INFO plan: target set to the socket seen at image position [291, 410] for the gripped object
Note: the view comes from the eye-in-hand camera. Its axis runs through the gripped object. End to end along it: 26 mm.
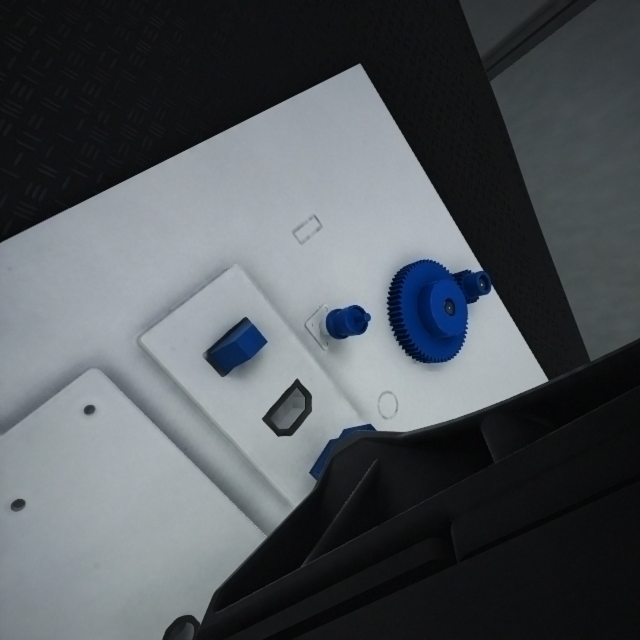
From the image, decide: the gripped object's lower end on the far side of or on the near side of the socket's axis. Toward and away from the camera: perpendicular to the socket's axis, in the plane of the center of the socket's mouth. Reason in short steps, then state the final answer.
Leading end at [326, 462], socket at [291, 410]
Gap along the axis ≈ 12.7 mm
Pushed straight in, it lands at [309, 457]
Its miss has a component of 26.3 px to the far side
Scale that way ≈ 1.98 px/mm
Offset = 26.3 / 1.98 = 13.3 mm
So: Far side

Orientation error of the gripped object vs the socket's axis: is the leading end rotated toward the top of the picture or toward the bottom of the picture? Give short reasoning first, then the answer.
Leading end at [326, 462]
10 mm back along its center line: [341, 460]
If it were straight, that would be at [341, 466]
The difference has a component of 5.6 px toward the top of the picture
At about 2.77 px/mm, that's 5.6 / 2.77 = 2.0 mm
Its tail end leans asin(2.0 / 10) = 12° that way, so its leading end points toward the bottom of the picture
So: Down
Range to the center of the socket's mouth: 16.7 cm
